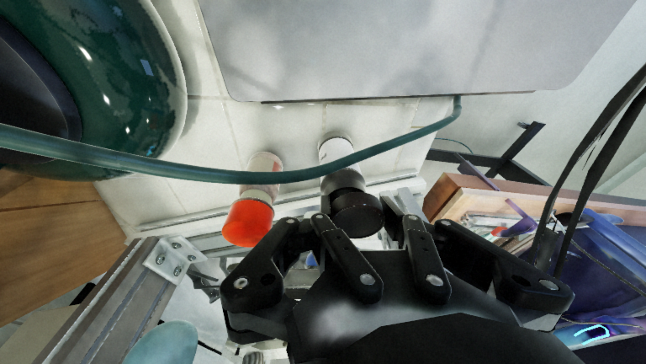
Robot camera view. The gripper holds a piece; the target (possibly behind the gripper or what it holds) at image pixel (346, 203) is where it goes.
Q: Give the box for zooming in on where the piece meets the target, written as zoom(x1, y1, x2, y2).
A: zoom(290, 140, 410, 260)
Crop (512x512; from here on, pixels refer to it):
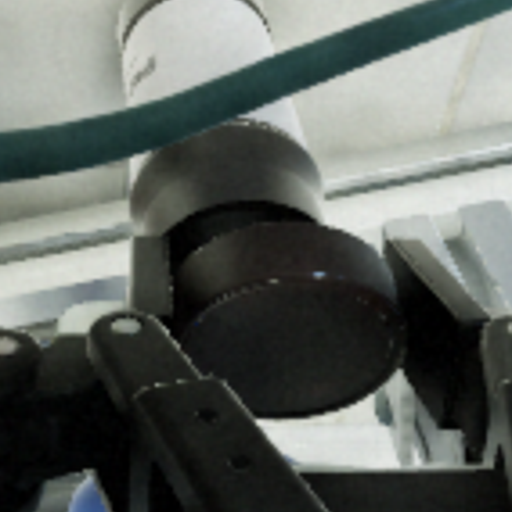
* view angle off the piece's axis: 50°
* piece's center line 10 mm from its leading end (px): x=284, y=340
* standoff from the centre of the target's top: 9 mm
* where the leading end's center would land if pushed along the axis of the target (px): x=270, y=266
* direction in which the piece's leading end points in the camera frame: [0.02, -0.65, 0.76]
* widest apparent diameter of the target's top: 191 px
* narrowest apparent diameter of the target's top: 127 px

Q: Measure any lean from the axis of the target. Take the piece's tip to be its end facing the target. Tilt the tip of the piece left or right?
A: Left

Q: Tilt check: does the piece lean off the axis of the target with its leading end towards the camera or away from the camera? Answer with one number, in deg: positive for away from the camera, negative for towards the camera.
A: 1
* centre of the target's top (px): x=239, y=271
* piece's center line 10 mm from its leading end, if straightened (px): x=288, y=340
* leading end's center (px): x=278, y=300

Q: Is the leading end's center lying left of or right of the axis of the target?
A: right

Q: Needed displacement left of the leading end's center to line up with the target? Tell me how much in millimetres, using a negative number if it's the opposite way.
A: 6
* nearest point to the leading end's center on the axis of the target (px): x=246, y=305
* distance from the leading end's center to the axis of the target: 6 mm
